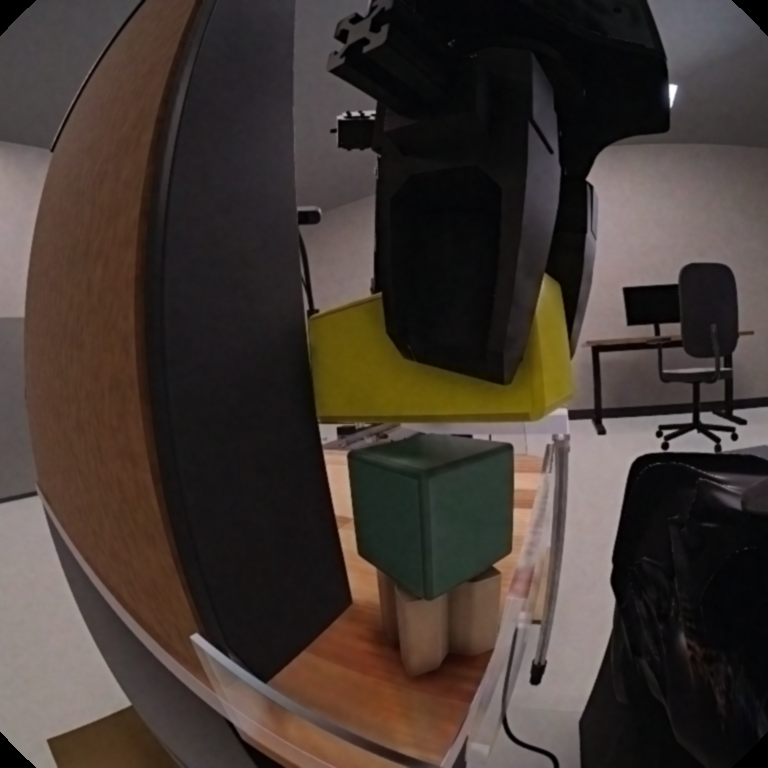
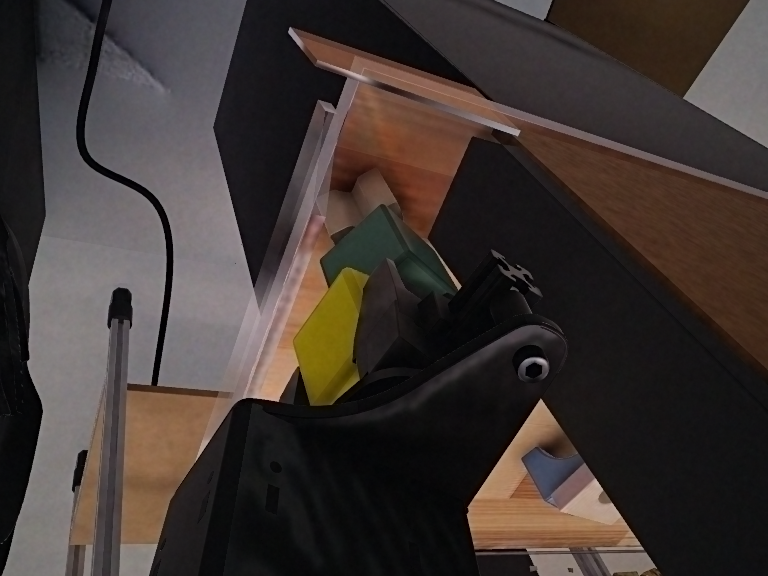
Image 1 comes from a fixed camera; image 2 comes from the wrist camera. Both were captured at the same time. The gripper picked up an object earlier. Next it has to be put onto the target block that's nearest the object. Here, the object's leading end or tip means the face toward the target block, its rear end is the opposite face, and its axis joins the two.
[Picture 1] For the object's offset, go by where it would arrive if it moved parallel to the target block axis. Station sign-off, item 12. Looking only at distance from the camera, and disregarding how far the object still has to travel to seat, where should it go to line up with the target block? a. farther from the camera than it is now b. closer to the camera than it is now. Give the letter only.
b

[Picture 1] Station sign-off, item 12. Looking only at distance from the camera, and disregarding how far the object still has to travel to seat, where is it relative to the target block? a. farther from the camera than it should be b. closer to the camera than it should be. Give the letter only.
a

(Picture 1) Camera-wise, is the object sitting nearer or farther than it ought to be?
farther

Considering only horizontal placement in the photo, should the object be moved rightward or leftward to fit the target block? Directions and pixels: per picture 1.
It should be moved leftward.

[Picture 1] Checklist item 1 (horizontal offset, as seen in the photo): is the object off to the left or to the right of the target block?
Right

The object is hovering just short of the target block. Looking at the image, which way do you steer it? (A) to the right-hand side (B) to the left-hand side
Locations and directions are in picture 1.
B
